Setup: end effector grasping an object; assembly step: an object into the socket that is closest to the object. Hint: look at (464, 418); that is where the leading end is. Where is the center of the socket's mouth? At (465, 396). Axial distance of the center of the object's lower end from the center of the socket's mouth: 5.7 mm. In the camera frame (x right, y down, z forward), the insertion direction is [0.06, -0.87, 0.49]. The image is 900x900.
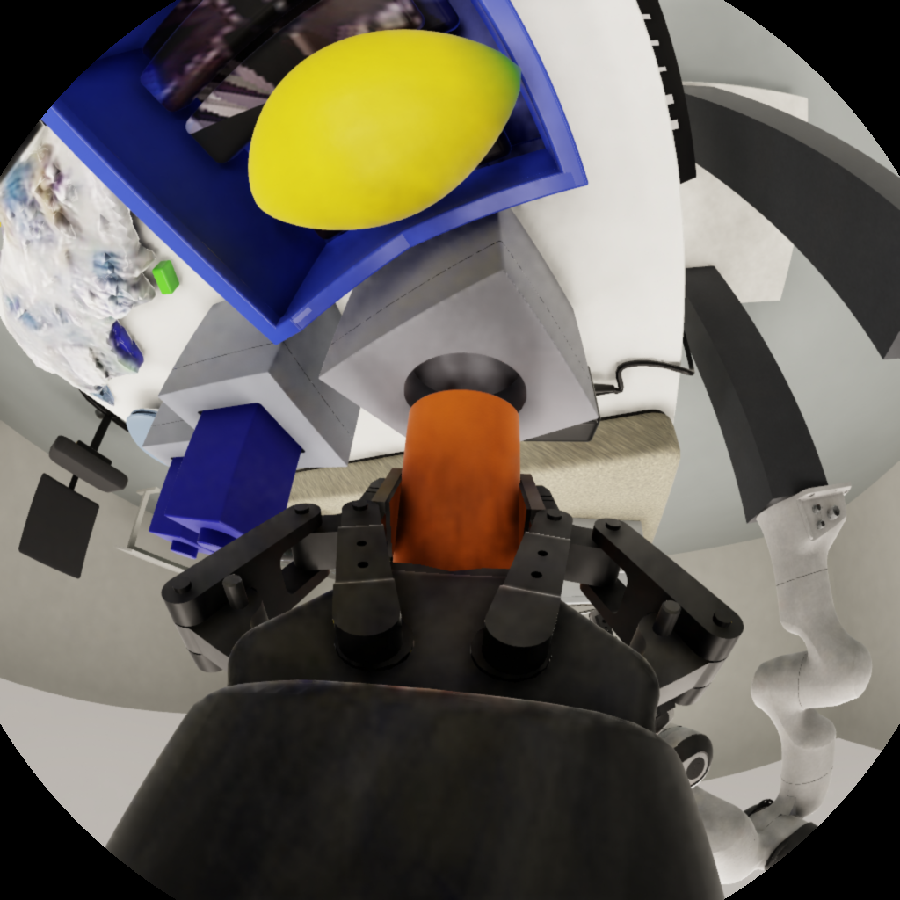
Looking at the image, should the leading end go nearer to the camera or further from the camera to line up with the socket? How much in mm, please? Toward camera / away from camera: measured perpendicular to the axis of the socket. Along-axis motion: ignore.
Nearer, 8 mm
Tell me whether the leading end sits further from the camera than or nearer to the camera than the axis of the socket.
Further
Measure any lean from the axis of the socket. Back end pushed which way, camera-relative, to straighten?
Toward the camera.
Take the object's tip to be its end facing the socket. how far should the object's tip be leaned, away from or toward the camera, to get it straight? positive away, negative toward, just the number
+7°
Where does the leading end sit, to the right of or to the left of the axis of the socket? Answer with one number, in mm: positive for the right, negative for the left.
0
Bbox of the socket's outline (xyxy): [404, 353, 526, 429]
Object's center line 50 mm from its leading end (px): (458, 532)
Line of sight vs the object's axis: 62°
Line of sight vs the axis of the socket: 52°
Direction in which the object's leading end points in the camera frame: [0.06, -0.92, 0.39]
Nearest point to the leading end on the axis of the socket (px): (464, 407)
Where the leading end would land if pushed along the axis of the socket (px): (464, 408)
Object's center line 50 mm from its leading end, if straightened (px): (458, 528)
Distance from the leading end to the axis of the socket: 8 mm
